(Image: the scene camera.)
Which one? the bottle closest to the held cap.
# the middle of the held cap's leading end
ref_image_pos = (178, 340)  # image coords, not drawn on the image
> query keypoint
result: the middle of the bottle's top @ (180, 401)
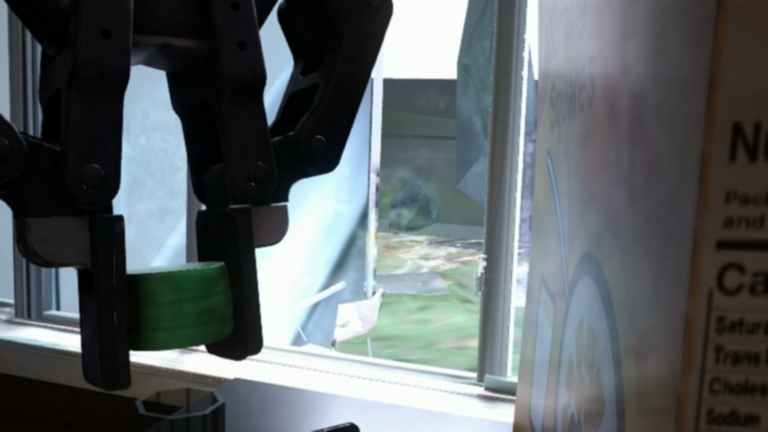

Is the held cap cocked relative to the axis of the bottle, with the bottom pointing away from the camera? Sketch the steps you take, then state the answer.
If it were straight, the held cap would be seen about 74° from end-on
It's seen about 80° from end-on
Its back end leans 80 - 74 = 6° away from the camera, so its bottom points toward the camera
Answer: no

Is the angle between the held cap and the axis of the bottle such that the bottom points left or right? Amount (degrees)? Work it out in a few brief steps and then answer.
Bottom at (178, 340)
10 mm back along its center line: (175, 298)
If it were straight, that would be at (179, 299)
The difference has a component of 4.1 px left
At about 4.41 px/mm, that's 4.1 / 4.41 = 0.9 mm
Its back end leans asin(0.9 / 10) = 5° that way, so its bottom points right
Answer: right, 5 degrees

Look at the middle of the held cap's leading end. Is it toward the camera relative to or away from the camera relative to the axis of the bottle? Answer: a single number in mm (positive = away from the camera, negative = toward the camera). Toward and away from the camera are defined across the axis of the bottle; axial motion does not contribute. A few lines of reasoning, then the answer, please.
Bottom at (178, 340), bottle at (180, 401)
Gap along the axis ≈ 15.0 mm
Pushed straight on, it lands at (178, 401)
Its miss has a component of 0.2 px toward the camera
Scale that way ≈ 1.54 px/mm
Offset = 0.2 / 1.54 = 0.1 mm
Answer: -0.1

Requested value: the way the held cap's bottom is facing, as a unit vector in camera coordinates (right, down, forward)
[0.08, 1.00, 0.03]

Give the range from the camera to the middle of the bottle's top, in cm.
17.9 cm

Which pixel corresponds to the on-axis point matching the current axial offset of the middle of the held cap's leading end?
(180, 340)
